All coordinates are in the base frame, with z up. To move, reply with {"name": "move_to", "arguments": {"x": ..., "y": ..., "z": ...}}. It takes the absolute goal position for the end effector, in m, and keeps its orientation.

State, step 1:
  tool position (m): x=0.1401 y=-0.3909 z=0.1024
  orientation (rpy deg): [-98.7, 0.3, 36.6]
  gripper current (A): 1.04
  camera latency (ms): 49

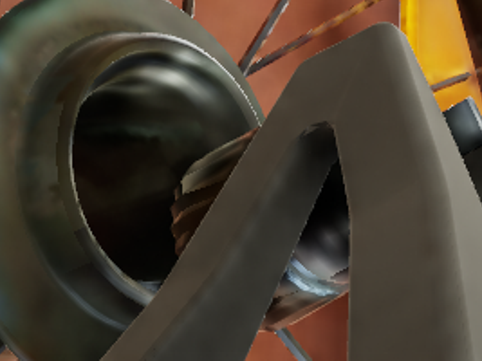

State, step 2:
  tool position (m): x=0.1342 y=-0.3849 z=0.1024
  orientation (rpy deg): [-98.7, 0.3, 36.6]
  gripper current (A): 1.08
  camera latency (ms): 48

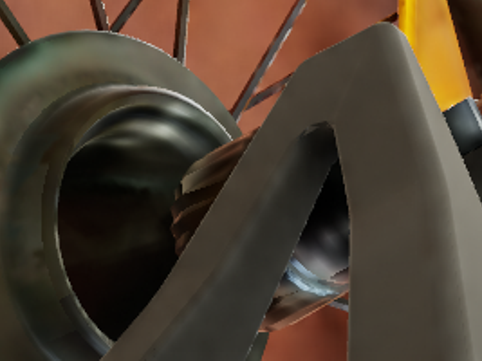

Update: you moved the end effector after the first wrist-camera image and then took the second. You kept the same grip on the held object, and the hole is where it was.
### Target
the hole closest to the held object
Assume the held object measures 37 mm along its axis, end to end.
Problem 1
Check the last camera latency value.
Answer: 48 ms
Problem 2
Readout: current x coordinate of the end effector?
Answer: 0.1342
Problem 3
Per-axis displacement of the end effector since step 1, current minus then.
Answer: x=-0.0059 y=0.0060 z=0.0000
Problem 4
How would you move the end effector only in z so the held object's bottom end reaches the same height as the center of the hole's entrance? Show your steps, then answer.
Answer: Now at x=0.1342 y=-0.3849 z=0.1024
Move by x=0.0000 y=0.0000 z=-0.0080
x: 0.1342 + 0.0000 = 0.1342
y: -0.3849 + 0.0000 = -0.3849
z: 0.1024 - 0.0080 = 0.0944
So: {"name": "move_to", "arguments": {"x": 0.1342, "y": -0.3849, "z": 0.0944}}
